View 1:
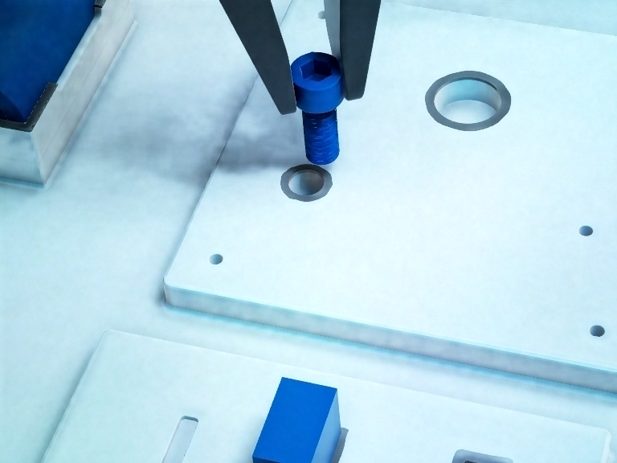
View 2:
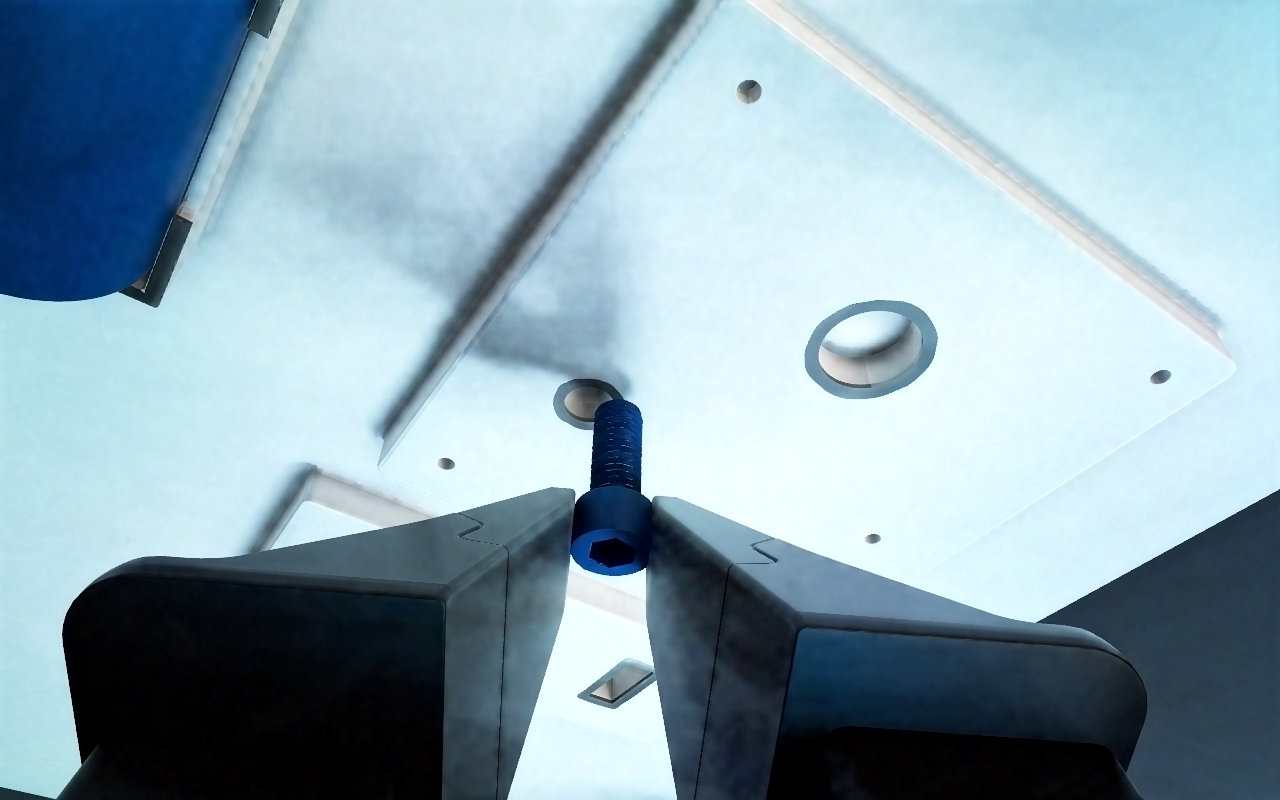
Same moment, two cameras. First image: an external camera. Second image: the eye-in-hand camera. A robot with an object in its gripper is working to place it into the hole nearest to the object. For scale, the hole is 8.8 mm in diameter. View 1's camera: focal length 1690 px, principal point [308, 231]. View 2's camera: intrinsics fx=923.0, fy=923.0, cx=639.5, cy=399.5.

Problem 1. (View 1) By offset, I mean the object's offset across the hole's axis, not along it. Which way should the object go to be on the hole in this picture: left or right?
left
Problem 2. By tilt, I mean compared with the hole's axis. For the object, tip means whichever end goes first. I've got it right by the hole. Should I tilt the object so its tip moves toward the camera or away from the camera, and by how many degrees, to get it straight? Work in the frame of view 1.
Tip toward the camera, 3°
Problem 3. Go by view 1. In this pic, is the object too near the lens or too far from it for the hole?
Too far
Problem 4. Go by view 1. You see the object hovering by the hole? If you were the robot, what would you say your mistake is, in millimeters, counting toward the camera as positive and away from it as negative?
-4.0 mm
